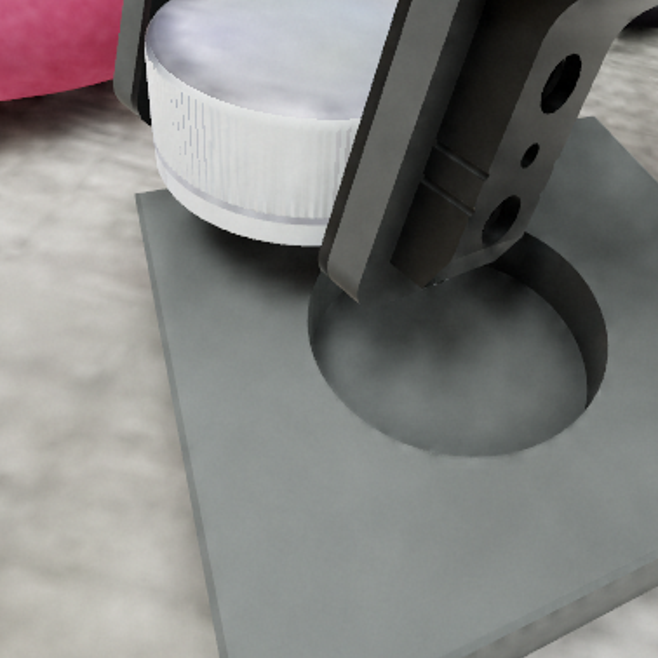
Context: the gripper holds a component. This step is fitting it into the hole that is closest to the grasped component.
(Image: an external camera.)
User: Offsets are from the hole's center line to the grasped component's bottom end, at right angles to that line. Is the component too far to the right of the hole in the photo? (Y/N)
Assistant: N

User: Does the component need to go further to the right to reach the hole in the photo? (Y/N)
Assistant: Y

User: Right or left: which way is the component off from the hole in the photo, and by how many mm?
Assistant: Left, 22.7 mm

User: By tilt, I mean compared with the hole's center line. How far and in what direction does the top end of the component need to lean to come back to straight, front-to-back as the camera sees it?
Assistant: 3° toward the camera

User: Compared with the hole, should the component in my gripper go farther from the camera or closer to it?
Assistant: It should go closer to the camera.

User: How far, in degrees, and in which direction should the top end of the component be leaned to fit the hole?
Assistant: 2° to the left
